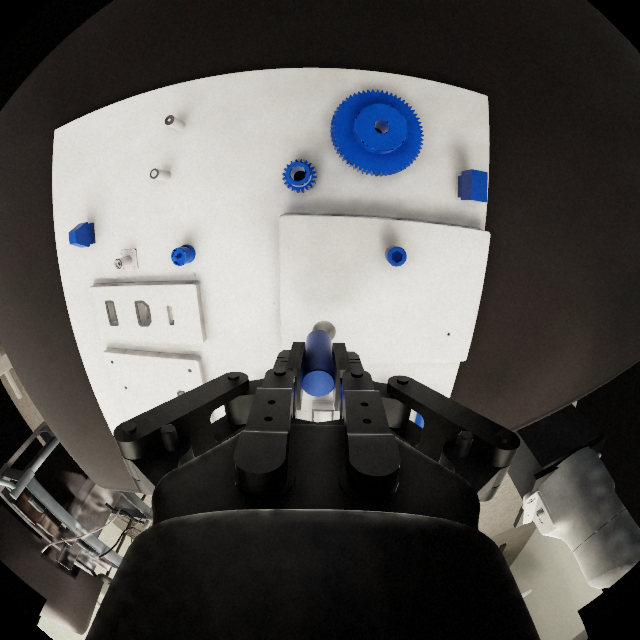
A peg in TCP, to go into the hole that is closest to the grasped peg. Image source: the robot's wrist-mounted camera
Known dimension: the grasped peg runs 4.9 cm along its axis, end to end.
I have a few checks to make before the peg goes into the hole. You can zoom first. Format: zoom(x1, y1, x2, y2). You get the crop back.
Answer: zoom(250, 270, 370, 390)
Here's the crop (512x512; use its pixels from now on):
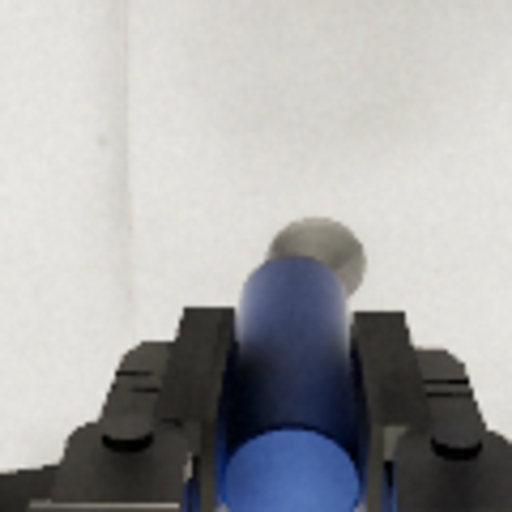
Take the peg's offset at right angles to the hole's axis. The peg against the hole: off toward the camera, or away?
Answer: toward the camera
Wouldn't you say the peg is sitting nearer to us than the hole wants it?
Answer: Yes
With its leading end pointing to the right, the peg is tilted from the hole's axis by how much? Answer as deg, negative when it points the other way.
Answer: -0.4
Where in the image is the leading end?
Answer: (293, 303)
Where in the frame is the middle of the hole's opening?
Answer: (316, 263)
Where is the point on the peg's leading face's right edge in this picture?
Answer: (348, 303)
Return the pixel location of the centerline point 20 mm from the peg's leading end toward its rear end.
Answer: (292, 366)
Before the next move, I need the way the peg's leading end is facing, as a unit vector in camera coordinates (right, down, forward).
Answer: [0.00, -0.36, 0.93]
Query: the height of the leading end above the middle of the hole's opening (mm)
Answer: 24
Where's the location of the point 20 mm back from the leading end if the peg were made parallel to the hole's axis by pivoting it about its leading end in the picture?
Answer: (291, 368)
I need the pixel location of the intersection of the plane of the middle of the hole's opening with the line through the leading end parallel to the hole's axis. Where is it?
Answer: (295, 238)
